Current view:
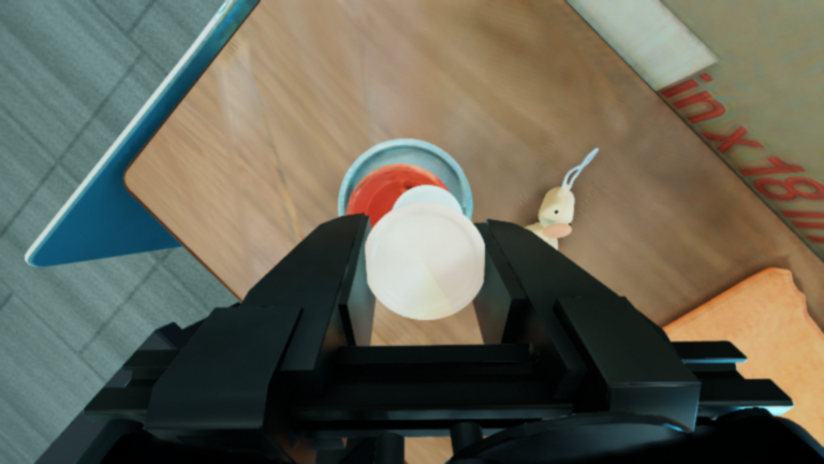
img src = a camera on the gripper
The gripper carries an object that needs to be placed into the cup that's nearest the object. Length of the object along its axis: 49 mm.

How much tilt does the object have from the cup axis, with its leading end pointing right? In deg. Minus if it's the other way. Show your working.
Leading end at x=426, y=221
30 mm back along its center line: x=425, y=242
If it were straight, that would be at x=425, y=225
The difference has a component of 0.3 px right
At about 3.36 px/mm, that's 0.3 / 3.36 = 0.1 mm
Its back end leans asin(0.1 / 30) = 0° that way
=> 0

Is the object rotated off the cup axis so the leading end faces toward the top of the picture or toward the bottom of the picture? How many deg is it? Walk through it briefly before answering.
Leading end at x=426, y=221
30 mm back along its center line: x=425, y=242
If it were straight, that would be at x=425, y=225
The difference has a component of 16.3 px toward the bottom of the picture
At about 3.34 px/mm, that's 16.3 / 3.34 = 4.9 mm
Its back end leans asin(4.9 / 30) = 9° that way, so its leading end points toward the top of the picture
=> Up, 9°

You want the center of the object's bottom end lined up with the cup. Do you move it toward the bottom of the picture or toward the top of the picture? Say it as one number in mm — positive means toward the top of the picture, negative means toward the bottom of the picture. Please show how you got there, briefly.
Leading end at x=426, y=221, cup at x=400, y=220
Gap along the axis ≈ 4.3 mm
Pushed straight in, it lands at x=426, y=221
Its miss has a component of 0.4 px toward the bottom of the picture
Scale that way ≈ 2.38 px/mm
Offset = 0.4 / 2.38 = 0.2 mm
=> 0.2

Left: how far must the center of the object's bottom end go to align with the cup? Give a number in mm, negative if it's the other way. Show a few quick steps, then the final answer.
Leading end at x=426, y=221, cup at x=400, y=220
Gap along the axis ≈ 4.3 mm
Pushed straight in, it lands at x=426, y=221
Its miss has a component of 26.4 px right
Scale that way ≈ 2.38 px/mm
Offset = 26.4 / 2.38 = 11.1 mm
=> 11.1

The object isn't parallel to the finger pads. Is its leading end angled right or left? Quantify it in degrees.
Right, 3°

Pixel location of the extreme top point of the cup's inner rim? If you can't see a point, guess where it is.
x=400, y=168

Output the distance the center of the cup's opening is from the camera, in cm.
11.8 cm

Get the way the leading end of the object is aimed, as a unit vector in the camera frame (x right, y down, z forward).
[0.06, -0.24, 0.97]
